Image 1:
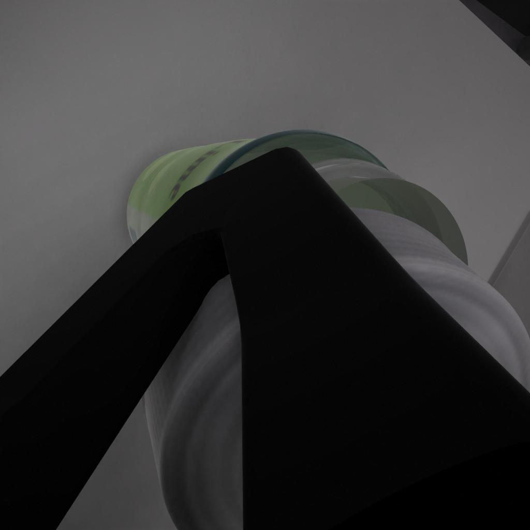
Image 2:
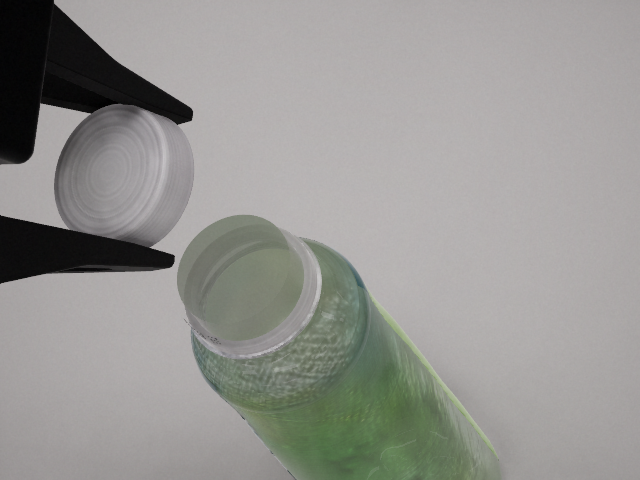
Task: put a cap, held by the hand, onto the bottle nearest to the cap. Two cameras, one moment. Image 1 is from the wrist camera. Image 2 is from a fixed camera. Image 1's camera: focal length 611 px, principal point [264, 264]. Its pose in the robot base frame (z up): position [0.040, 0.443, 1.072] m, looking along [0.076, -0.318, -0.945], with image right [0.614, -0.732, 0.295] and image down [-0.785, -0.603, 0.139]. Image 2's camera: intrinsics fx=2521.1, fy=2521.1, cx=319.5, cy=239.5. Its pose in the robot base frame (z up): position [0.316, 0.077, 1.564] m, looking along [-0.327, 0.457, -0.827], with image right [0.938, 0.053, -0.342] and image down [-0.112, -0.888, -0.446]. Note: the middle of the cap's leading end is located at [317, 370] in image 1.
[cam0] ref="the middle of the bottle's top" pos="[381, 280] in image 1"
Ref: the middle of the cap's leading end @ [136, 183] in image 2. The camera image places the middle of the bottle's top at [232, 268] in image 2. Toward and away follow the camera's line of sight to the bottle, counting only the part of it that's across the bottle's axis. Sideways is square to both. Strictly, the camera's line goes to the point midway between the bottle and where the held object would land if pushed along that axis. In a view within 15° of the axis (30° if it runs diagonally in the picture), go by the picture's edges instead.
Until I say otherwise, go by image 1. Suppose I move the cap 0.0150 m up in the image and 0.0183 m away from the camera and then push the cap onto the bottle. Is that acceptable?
Not yet. Tilt the cap's back end 16 degrees up in the image and 8 degrees towards the camera, pivoting on its leading end. Then make that move, and slide it straight on.
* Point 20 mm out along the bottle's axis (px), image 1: [449, 303]
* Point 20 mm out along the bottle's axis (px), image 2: [206, 237]
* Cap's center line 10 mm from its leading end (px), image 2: [114, 174]
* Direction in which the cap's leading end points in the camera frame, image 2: [0.56, 0.23, 0.80]
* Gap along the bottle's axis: 0.0287 m
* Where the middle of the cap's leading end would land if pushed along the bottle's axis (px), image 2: [176, 229]
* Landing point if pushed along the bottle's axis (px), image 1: [250, 316]
